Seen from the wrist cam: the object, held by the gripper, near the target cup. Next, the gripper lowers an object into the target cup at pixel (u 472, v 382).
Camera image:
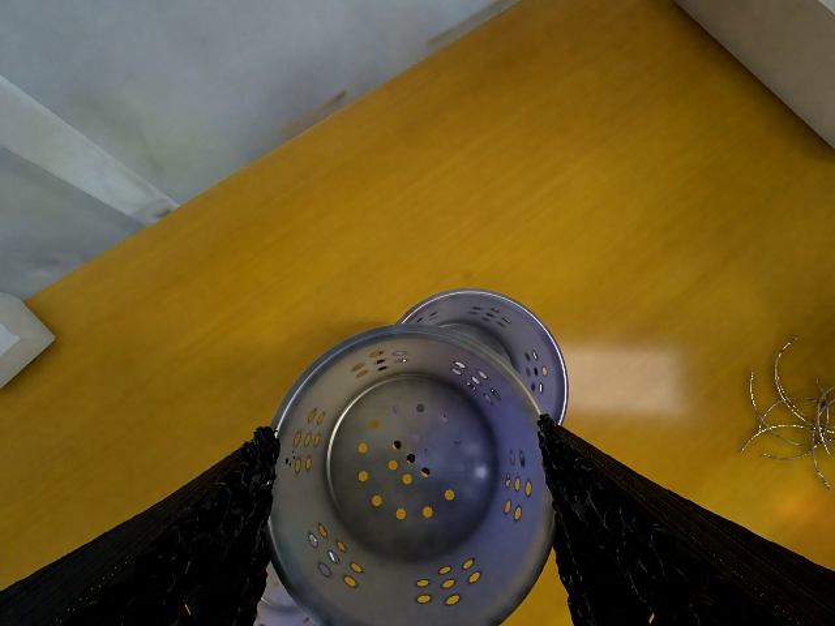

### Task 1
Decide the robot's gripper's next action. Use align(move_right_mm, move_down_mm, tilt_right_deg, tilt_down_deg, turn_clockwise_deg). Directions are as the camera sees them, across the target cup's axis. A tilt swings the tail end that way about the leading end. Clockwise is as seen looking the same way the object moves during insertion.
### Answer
align(23.3, -25.5, 0, 10, 0)
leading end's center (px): (411, 458)
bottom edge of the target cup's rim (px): (475, 478)
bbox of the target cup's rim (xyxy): [384, 295, 560, 476]
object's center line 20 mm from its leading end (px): (410, 461)
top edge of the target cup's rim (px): (470, 294)
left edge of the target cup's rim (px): (382, 382)

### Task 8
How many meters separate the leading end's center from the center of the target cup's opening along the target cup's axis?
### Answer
Can't tell exactly when looking along the axis: probably 0.0000 to 0.0110 m. A look from the side would help.
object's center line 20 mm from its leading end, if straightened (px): (411, 475)
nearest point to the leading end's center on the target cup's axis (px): (476, 382)
